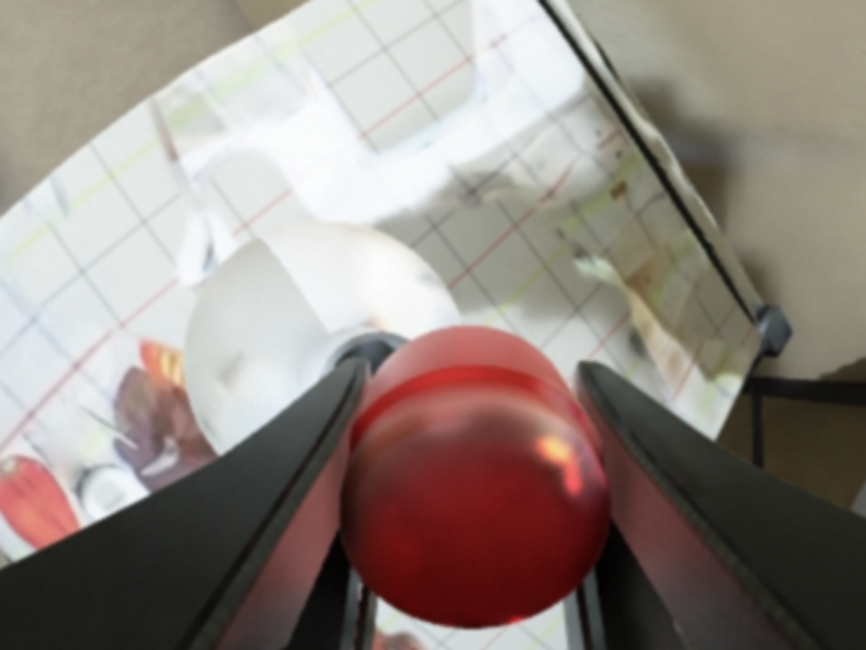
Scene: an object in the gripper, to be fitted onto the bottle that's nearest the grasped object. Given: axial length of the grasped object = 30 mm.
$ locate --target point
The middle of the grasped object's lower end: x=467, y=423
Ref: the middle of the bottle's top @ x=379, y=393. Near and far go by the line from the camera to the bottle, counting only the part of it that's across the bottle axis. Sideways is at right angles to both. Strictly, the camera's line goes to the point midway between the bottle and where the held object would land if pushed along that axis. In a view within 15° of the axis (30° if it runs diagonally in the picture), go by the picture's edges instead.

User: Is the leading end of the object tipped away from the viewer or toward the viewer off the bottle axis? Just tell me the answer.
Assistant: Away
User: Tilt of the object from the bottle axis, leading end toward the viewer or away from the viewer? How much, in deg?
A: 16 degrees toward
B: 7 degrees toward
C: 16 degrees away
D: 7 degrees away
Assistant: C
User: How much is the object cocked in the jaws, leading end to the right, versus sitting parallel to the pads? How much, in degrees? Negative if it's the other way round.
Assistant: 0
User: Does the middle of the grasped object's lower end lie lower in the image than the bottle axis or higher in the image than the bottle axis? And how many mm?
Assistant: Higher, 1.8 mm
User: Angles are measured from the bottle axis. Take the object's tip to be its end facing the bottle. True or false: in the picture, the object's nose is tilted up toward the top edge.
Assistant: True
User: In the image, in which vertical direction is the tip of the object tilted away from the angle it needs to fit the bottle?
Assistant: Up
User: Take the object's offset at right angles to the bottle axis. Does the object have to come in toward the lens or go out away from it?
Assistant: in
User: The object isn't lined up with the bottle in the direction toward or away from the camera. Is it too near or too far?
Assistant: Too far
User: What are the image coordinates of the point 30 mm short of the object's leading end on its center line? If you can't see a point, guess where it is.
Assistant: x=477, y=535
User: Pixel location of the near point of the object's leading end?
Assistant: x=378, y=369
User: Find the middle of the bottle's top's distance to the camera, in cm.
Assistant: 11.4 cm
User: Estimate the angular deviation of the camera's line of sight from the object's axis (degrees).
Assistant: 20 degrees
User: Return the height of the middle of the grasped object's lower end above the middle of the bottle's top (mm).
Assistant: 31.2 mm
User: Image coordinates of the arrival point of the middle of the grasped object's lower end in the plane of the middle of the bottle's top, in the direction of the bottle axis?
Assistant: x=395, y=390
